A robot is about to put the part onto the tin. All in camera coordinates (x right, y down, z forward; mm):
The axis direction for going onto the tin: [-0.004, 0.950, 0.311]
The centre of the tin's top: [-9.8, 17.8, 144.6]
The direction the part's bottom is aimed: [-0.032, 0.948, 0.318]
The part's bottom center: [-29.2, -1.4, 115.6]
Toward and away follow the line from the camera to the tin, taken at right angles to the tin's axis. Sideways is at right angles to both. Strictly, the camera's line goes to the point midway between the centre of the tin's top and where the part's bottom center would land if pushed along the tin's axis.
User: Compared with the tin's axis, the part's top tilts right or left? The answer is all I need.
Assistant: right

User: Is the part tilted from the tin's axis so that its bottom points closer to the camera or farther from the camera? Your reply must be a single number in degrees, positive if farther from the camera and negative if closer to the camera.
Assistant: 0.7

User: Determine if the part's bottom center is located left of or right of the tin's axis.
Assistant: left

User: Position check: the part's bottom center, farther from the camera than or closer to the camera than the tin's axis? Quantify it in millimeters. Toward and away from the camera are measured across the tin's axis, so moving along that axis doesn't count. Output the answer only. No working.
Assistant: 18 mm closer
